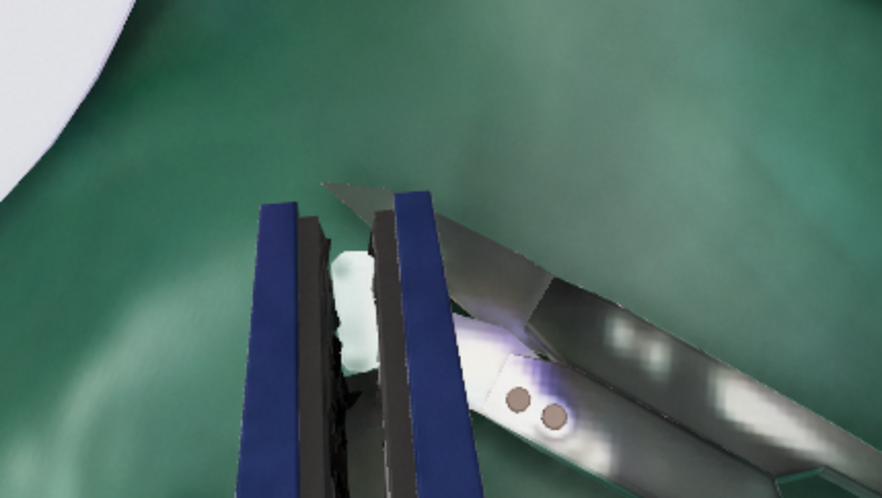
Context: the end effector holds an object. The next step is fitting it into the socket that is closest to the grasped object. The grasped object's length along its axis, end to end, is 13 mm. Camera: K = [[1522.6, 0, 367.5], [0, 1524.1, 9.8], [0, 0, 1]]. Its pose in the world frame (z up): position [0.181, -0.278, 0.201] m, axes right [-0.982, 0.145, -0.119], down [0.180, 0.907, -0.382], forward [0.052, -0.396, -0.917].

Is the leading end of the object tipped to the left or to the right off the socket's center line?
Left
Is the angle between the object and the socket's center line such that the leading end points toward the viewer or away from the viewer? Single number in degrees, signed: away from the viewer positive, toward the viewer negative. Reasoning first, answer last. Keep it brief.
Leading end at [366, 367]
10 mm back along its center line: [357, 281]
If it were straight, that would be at [348, 294]
The difference has a component of 13.5 px away from the viewer
At about 6.22 px/mm, that's 13.5 / 6.22 = 2.2 mm
Its rear end leans asin(2.2 / 10) = 13° that way, so its leading end points toward the viewer
Answer: -13
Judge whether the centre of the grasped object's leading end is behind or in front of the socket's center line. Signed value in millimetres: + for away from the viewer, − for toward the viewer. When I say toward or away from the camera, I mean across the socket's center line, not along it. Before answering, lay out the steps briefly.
Leading end at [366, 367], socket at [336, 406]
Gap along the axis ≈ 6.8 mm
Pushed straight in, it lands at [378, 414]
Its miss has a component of 18.5 px toward the viewer
Scale that way ≈ 6.55 px/mm
Offset = 18.5 / 6.55 = 2.8 mm
Answer: -2.8
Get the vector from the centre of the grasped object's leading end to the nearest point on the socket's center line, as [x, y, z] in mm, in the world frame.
[4.5, -1.8, -1.4]
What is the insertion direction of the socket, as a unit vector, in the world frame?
[0.00, 0.61, -0.79]
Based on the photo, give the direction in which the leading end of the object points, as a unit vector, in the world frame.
[0.10, 0.77, -0.63]
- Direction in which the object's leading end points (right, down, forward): [0.09, 0.96, 0.27]
